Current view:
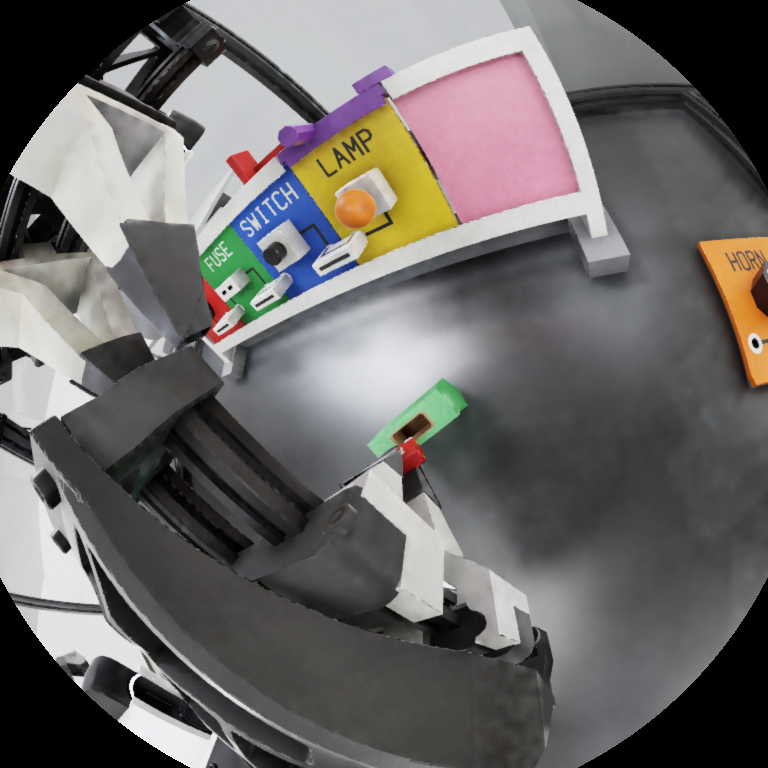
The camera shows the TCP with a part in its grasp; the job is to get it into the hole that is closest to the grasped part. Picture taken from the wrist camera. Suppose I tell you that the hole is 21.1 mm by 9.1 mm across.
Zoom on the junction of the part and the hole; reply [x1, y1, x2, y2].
[370, 390, 470, 490]
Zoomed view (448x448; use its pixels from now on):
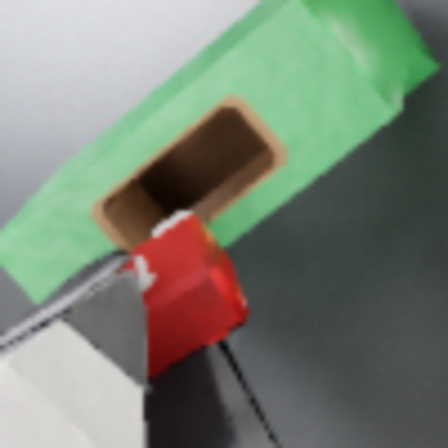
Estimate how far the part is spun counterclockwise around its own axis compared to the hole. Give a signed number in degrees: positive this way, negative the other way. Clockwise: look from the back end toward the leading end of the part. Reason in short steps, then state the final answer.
Across its leading end, its midline runs from (68,282) to (186,209)
Matched to the hole, that would run from (75,290) to (179,200)
So it's rolled about 9° clockwise
So: -9
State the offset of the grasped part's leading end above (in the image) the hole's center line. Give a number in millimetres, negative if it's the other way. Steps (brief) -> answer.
Leading end at (127,246), hole at (187,185)
Gap along the axis ≈ 5.3 mm
Pushed straight in, it lands at (138,230)
Its miss has a component of 49.4 px down in the image
Scale that way ≈ 8.01 px/mm
Offset = 49.4 / 8.01 = 6.2 mm
So: -6.2
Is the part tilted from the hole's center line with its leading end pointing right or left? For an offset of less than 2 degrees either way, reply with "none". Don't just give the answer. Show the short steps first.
Leading end at (127,246)
20 mm back along its center line: (144,328)
If it were straight, that would be at (79,318)
The difference has a component of 62.7 px right
At about 9.73 px/mm, that's 62.7 / 9.73 = 6.4 mm
Its back end leans asin(6.4 / 20) = 19° that way, so its leading end points left
So: left
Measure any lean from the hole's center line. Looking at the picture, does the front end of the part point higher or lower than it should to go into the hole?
higher
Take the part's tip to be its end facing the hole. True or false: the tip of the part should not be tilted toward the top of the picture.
True
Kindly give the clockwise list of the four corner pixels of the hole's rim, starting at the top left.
(96,207), (229,100), (281,160), (146,264)
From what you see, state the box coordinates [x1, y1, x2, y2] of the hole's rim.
[96, 100, 281, 264]
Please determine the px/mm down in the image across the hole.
8.1
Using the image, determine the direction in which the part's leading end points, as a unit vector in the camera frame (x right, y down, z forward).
[-0.04, -0.22, 0.97]
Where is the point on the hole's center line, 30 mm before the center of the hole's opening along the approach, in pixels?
(124,286)
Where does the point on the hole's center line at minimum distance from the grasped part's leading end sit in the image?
(177,200)
